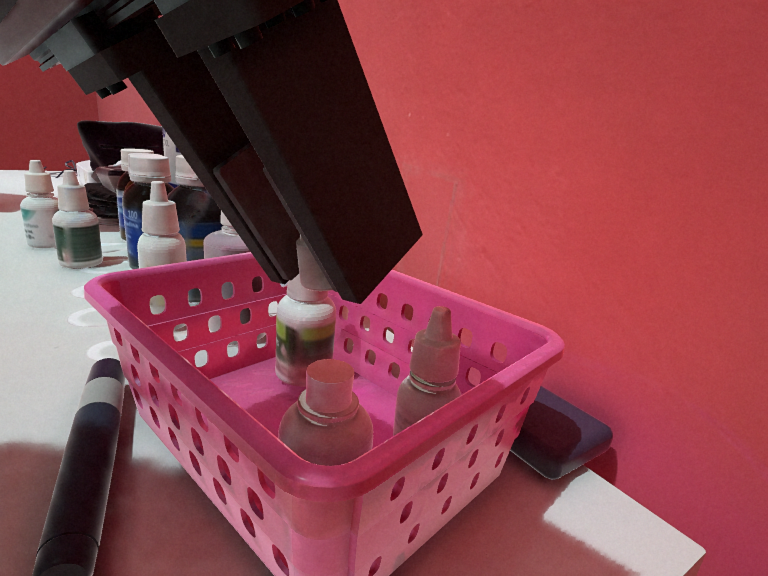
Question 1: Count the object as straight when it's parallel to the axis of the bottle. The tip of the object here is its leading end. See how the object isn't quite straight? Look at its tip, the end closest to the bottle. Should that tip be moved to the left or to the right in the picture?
Left
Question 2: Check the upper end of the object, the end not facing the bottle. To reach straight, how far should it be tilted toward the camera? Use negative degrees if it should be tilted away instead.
-3°
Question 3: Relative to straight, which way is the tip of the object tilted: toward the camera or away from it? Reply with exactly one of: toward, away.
away
